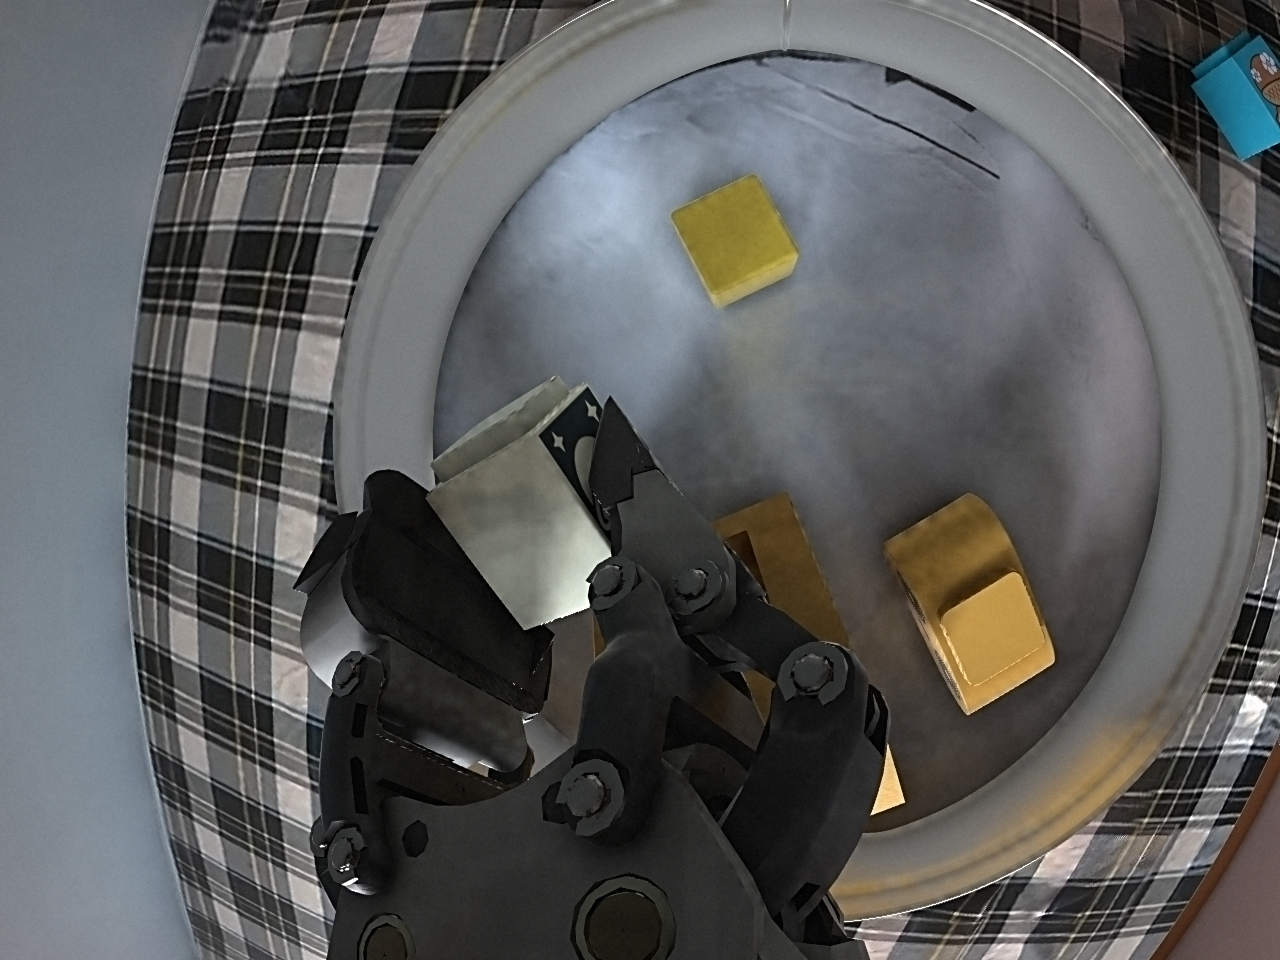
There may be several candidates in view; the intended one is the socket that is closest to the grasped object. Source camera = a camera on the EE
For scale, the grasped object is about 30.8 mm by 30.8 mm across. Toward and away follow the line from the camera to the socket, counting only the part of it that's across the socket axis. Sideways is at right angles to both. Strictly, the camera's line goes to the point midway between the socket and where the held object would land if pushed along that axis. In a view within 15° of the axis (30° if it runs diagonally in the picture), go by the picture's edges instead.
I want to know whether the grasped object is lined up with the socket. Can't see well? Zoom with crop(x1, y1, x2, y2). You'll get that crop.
crop(370, 370, 960, 960)
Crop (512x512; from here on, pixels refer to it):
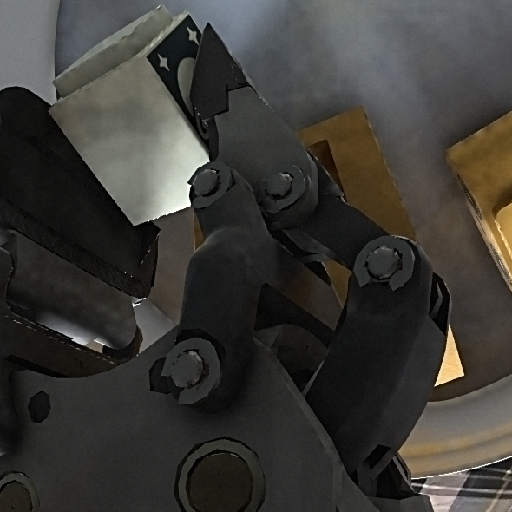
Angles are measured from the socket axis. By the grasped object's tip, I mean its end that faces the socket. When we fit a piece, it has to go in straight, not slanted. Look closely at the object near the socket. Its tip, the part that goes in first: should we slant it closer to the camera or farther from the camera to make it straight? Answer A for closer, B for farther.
B
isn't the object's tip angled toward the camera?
yes
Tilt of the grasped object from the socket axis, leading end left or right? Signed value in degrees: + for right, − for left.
+1
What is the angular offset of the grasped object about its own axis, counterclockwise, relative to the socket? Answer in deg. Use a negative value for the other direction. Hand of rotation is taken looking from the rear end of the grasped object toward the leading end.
-12
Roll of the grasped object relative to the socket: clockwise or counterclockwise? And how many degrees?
clockwise, 12°
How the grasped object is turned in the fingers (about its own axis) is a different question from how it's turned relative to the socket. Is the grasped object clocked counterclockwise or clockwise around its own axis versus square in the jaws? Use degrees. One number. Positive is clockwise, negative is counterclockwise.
+10
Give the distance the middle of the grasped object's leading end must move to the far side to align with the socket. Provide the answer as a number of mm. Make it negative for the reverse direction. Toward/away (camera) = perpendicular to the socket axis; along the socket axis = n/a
+0.4
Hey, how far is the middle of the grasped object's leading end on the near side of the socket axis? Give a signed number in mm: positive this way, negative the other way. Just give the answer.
+0.4
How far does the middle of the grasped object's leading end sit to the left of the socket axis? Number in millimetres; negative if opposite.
+16.0
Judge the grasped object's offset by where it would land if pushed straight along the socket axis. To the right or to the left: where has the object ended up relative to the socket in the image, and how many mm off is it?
To the left, 16.0 mm
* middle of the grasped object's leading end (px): (199, 174)
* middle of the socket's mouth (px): (285, 197)
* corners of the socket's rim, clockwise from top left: (228, 177), (326, 138), (352, 219), (238, 261)
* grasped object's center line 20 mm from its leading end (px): (155, 112)
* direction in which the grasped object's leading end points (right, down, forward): [0.52, 0.81, 0.26]
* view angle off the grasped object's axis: 70°
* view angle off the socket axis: 44°
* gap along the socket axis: 25.2 mm
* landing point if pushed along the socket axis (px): (239, 229)
